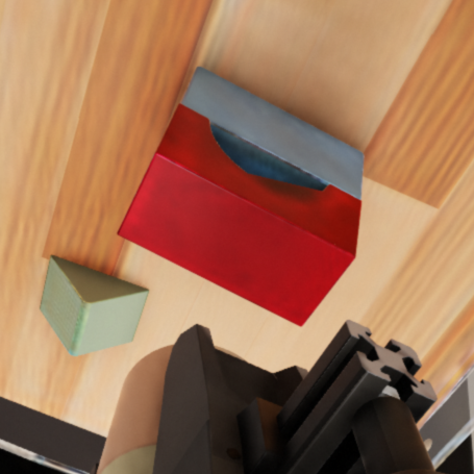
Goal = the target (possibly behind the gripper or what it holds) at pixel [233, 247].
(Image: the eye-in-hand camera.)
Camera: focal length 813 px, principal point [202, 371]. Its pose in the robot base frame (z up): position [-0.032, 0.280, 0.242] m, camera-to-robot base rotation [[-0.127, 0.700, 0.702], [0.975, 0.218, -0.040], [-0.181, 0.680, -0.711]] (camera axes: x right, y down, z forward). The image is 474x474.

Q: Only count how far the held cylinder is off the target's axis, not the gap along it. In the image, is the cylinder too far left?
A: No

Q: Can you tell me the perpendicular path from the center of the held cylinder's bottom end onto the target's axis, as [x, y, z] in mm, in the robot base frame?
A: [16.0, -1.9, 0.0]

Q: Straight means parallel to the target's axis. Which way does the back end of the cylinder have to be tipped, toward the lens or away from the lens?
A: Away from the lens

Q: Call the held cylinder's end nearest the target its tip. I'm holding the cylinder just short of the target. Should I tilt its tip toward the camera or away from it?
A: Toward the camera.

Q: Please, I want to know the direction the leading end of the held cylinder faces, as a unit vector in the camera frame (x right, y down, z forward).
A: [0.10, -0.58, 0.81]

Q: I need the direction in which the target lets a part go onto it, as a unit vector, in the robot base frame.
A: [0.00, 0.00, -1.00]

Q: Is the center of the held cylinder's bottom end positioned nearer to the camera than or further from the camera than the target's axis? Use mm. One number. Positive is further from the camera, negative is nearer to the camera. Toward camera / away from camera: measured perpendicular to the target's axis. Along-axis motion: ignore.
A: -16

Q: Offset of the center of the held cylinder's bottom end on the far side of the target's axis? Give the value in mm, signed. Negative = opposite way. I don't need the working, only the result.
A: -16

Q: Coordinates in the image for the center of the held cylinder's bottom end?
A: [196, 404]

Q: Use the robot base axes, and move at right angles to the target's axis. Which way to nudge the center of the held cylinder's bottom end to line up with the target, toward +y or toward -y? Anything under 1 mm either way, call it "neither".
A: -y

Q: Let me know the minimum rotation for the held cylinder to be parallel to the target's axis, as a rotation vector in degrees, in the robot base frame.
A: [4, 9, 0]

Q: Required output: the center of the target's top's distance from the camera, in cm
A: 22.5 cm

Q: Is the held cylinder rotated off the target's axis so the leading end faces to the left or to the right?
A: left

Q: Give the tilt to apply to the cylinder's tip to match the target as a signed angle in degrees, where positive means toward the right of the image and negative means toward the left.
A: +3°

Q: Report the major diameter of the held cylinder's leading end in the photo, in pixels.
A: 151 px

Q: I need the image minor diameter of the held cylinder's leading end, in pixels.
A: 118 px

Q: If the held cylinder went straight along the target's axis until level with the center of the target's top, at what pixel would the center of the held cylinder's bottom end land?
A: [250, 198]
